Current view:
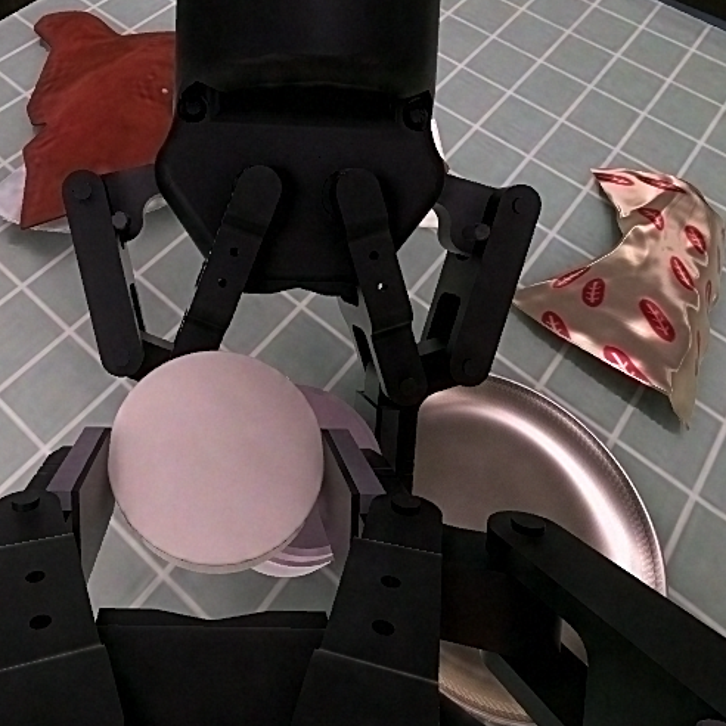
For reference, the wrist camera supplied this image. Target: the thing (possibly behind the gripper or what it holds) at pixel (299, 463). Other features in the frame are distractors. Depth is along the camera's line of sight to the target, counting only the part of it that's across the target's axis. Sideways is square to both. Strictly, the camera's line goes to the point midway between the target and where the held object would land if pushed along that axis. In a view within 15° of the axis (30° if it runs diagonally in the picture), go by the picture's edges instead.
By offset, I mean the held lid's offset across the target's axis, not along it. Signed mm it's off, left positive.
19.9 mm
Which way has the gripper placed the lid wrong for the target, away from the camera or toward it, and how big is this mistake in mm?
Toward the camera, 11.0 mm.
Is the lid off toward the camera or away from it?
toward
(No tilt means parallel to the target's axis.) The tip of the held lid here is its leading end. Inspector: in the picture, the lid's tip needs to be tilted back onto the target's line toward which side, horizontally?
Left
